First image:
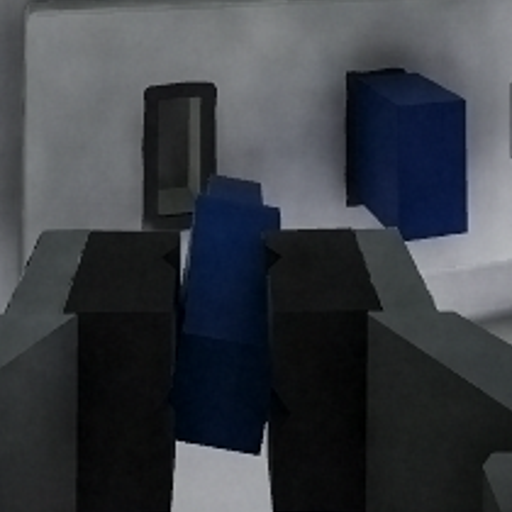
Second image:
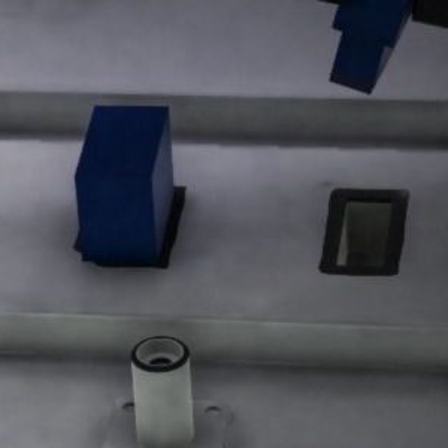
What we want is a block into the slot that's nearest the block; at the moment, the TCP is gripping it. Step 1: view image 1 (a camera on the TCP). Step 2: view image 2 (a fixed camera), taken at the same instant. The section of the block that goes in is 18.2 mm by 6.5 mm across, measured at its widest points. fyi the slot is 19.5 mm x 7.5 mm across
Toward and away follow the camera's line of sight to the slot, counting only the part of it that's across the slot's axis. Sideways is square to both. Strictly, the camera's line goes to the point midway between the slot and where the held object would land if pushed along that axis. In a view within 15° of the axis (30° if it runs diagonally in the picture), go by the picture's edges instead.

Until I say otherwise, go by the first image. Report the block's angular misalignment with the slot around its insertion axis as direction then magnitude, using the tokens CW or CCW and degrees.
CW 10

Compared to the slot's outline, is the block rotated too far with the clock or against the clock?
with

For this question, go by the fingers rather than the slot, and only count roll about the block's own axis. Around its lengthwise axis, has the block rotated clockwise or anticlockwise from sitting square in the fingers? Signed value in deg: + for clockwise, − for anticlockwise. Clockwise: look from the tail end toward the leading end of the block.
10

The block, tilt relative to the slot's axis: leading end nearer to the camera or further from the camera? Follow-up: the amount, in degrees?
further, 7°
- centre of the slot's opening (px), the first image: [180, 157]
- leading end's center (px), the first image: [222, 251]
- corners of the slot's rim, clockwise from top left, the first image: [157, 99], [202, 96], [201, 214], [157, 219]
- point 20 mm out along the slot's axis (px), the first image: [206, 211]
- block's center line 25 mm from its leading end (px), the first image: [220, 387]
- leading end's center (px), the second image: [365, 58]
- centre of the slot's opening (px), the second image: [364, 231]
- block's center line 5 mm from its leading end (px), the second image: [372, 31]
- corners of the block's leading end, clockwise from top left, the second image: [359, 24], [400, 37], [370, 95], [328, 81]
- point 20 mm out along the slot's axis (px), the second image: [362, 122]
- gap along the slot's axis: 31.2 mm
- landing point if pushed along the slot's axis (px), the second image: [367, 231]
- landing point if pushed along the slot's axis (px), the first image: [177, 156]
